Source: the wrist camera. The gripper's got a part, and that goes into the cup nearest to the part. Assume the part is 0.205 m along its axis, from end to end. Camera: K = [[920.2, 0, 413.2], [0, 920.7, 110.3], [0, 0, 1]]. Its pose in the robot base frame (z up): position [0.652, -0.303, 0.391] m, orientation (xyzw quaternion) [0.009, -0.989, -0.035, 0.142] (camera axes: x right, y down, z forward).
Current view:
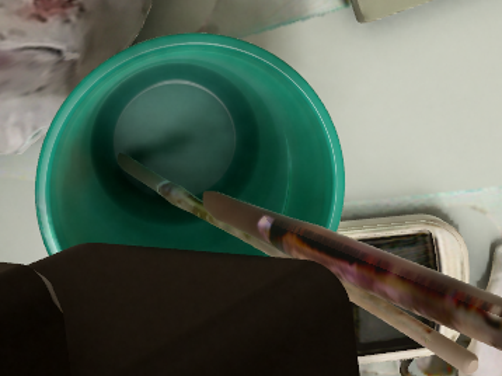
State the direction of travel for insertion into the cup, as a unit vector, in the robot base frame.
[0.00, 0.00, -1.00]
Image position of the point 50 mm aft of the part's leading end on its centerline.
(291, 236)
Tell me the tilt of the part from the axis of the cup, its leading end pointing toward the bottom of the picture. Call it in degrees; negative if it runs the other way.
-1
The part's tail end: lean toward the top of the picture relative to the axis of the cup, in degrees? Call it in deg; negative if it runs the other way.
-1
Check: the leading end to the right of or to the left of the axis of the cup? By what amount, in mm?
right, 1.5 mm
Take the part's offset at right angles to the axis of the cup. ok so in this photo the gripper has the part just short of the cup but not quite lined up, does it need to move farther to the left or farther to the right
farther to the left
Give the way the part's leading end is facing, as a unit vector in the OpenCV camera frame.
[-0.57, -0.08, 0.82]
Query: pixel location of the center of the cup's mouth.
(196, 189)
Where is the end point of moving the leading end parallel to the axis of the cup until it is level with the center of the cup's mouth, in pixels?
(201, 190)
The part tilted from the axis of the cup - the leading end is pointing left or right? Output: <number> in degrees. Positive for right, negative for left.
-18
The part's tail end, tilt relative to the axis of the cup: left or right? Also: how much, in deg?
right, 18°
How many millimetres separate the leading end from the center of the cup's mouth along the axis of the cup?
Hard to tell when looking along the axis: roughly 9 to 37 mm. A look from the side would help.
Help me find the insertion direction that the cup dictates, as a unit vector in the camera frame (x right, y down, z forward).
[-0.28, -0.07, 0.96]
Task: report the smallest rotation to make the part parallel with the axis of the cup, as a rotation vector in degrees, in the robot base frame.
[0, 18, 0]
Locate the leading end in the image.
(205, 201)
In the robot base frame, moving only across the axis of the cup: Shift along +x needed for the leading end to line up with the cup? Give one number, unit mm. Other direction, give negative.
1.6
